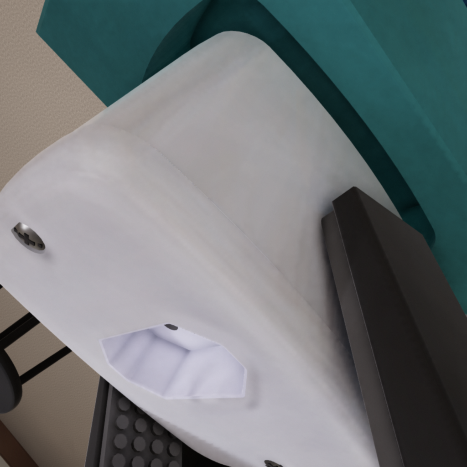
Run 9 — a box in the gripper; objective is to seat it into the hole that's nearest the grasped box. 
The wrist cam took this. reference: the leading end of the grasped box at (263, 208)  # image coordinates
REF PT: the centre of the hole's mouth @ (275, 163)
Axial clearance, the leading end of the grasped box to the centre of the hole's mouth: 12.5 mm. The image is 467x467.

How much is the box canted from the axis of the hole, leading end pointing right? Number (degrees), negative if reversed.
-3
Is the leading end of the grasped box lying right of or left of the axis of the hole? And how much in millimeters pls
4.6 mm right
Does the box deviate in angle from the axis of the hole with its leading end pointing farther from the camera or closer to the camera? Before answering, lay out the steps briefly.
If it were straight, the box would be seen about 59° from end-on
It's seen about 45° from end-on
Its back end leans 59 - 45 = 14° closer to the camera, so its leading end points farther from the camera
=> farther
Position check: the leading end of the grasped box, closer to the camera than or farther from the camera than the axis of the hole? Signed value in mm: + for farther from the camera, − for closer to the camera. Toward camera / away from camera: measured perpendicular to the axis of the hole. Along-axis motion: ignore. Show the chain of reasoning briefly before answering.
Leading end at (263, 208), hole at (275, 163)
Gap along the axis ≈ 12.5 mm
Pushed straight in, it lands at (288, 175)
Its miss has a component of 1.2 px farther from the camera
Scale that way ≈ 2.29 px/mm
Offset = 1.2 / 2.29 = 0.5 mm
=> 0.5
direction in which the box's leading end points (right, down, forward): [0.42, -0.64, 0.65]
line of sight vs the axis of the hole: 54°
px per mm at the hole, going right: 3.8
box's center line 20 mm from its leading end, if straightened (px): (218, 268)
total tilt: 15°
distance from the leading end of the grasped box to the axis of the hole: 4.6 mm
